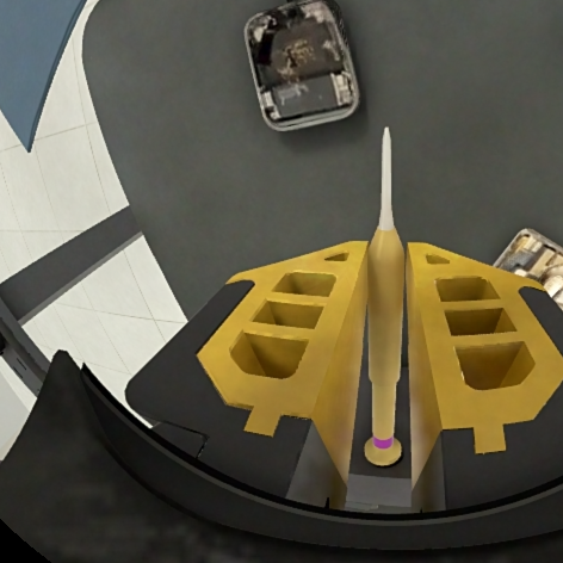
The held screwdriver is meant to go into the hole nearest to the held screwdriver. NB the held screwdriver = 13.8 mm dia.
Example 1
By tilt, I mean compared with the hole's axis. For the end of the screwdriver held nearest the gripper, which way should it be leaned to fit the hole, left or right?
left
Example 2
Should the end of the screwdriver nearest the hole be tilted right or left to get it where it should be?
right
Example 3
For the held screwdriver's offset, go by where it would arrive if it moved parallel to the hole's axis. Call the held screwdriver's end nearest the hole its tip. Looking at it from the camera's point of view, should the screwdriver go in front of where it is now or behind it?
behind
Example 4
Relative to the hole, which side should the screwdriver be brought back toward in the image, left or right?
Right
